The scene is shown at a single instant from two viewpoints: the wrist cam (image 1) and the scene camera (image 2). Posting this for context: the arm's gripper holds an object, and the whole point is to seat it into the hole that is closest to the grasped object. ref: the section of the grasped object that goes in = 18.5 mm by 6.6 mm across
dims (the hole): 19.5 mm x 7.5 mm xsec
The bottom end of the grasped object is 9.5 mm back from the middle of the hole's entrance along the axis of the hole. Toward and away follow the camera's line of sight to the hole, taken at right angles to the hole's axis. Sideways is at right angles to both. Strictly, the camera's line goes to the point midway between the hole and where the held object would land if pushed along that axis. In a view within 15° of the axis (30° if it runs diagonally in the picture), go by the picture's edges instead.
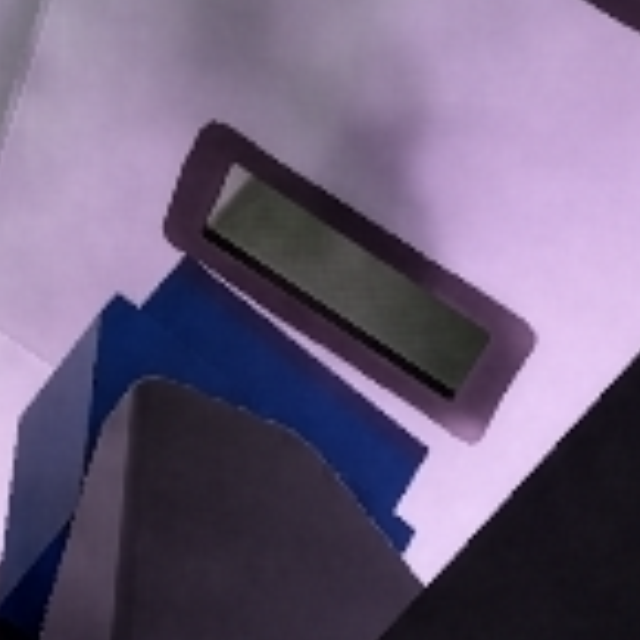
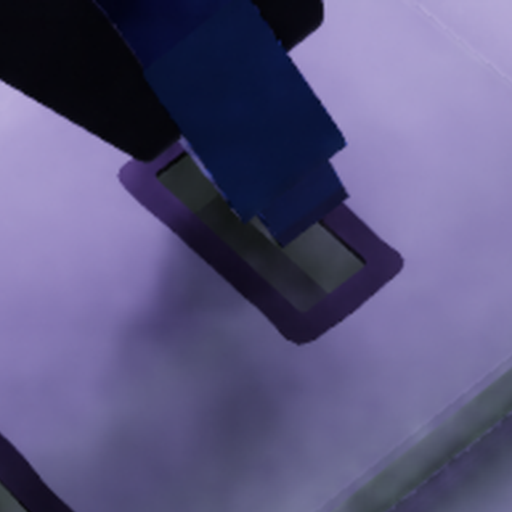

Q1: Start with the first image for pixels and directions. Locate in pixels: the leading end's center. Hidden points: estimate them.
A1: (279, 387)

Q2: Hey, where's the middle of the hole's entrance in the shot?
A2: (342, 283)

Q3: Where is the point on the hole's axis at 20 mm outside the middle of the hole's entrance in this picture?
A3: (177, 487)

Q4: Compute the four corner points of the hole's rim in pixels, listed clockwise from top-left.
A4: (230, 159), (494, 334), (452, 404), (197, 234)

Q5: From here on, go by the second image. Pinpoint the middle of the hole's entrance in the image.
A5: (258, 217)

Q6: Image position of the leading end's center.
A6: (253, 145)

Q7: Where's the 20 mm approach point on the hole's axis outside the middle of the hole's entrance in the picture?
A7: (256, 75)

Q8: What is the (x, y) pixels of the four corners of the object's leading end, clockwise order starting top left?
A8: (161, 96), (225, 45), (350, 196), (282, 248)

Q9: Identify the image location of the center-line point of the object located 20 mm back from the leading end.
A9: (180, 27)

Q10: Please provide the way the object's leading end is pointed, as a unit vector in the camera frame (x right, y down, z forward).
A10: [0.43, 0.23, 0.87]

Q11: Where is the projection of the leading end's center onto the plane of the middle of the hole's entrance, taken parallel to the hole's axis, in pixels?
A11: (254, 209)

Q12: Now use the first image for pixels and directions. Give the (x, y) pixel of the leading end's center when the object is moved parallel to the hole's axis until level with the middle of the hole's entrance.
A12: (353, 294)

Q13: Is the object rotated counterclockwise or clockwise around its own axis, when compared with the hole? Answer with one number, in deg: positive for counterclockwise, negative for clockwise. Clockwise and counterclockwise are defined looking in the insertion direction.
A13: -8.9

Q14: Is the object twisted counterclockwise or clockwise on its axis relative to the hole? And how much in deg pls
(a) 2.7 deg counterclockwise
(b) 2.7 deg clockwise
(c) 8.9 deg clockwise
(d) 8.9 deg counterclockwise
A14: c

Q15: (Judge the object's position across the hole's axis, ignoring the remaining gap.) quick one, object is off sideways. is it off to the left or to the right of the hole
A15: to the right

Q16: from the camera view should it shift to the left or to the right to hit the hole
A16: to the left

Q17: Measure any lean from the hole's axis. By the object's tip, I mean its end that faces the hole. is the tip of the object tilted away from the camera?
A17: yes

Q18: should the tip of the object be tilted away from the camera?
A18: no

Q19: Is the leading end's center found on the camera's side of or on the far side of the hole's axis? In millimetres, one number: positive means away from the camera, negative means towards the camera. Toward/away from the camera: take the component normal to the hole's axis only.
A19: 0.2

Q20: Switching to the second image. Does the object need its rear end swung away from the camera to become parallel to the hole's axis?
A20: Yes

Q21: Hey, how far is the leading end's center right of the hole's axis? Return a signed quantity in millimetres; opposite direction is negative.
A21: -0.3
